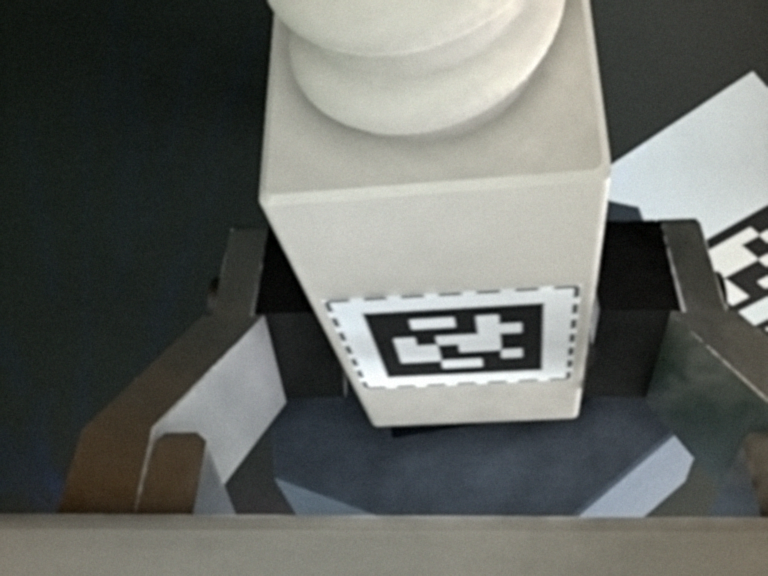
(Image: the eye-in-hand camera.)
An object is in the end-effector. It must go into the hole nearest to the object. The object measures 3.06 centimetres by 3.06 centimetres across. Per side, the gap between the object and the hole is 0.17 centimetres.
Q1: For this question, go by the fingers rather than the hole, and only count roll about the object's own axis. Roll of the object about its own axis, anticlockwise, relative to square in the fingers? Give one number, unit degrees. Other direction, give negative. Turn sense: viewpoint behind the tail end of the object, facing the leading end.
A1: 0.8
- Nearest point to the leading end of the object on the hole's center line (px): x=464, y=296

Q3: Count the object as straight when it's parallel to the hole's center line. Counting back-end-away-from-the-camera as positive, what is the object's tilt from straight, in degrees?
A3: -7.5 degrees

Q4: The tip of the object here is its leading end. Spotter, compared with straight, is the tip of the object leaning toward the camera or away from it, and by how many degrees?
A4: Away from the camera, 7.5°
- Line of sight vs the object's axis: 24.3 deg
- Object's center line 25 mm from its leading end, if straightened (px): x=458, y=229
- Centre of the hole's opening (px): x=468, y=331

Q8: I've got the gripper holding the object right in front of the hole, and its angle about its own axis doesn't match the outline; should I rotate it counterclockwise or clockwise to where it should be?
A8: Rotate it 8.4° counterclockwise.

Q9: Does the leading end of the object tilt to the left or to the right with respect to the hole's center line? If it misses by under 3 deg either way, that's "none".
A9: none

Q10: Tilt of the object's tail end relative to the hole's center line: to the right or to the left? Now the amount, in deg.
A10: 1.0 deg left
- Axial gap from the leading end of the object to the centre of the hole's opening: 11 mm
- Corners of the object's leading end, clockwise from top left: x=374, y=251, x=560, y=238, x=578, y=419, x=372, y=427

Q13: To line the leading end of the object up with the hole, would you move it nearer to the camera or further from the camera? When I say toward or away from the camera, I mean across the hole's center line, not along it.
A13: Further
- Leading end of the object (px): x=469, y=329
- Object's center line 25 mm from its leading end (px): x=457, y=250
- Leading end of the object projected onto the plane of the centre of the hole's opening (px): x=473, y=363
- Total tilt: 7.6 deg
